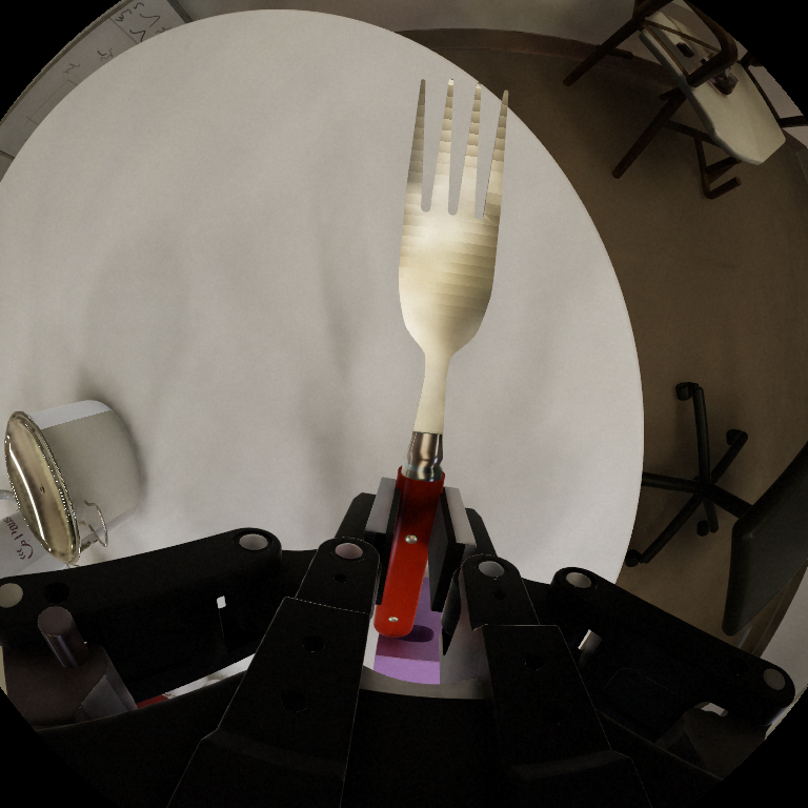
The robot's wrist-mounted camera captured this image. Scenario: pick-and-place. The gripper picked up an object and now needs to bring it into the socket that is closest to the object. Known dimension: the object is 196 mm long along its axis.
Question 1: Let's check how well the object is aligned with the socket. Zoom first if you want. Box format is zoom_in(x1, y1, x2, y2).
zoom_in(290, 510, 460, 680)
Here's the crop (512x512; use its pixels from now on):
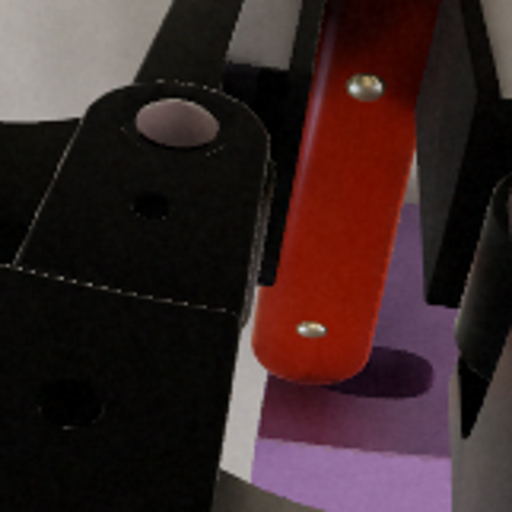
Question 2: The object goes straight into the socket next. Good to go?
Not yet. Swing the object's back end 11 deg away from the camera, pivoting on its leading end. Move the object 10 mm right and 3 mm away from the camera. Then push it straight in.
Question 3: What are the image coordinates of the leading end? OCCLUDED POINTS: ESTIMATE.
[305, 372]
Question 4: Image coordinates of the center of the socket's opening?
[370, 371]
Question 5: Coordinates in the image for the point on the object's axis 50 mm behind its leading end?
[339, 165]
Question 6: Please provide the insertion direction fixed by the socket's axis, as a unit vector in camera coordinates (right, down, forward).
[-0.12, 0.98, 0.17]
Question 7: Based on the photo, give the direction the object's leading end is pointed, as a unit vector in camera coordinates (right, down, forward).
[-0.10, 0.93, 0.35]
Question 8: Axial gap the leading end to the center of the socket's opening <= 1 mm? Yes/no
Yes
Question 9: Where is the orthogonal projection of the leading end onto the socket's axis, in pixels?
[371, 369]
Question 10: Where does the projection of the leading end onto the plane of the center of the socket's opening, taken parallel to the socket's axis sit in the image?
[305, 374]
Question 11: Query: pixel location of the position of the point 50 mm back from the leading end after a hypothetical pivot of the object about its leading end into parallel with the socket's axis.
[347, 117]
